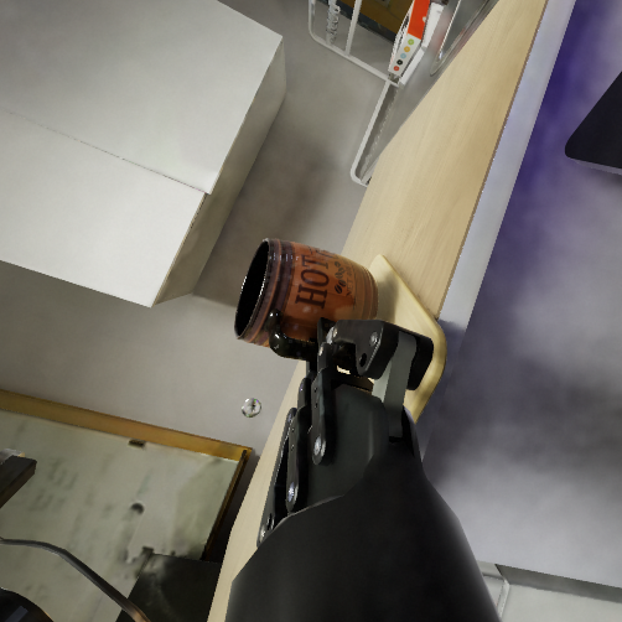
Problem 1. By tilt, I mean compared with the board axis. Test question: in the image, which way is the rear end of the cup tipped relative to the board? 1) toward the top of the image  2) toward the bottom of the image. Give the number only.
2
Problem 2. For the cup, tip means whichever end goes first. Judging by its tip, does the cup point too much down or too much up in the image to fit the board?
up
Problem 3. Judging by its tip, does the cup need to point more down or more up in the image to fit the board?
down
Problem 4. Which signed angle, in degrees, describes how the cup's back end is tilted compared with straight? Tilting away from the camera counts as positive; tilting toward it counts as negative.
-19.8°
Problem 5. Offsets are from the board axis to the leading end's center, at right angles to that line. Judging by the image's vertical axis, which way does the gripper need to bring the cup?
Down
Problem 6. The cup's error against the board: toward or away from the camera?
Toward
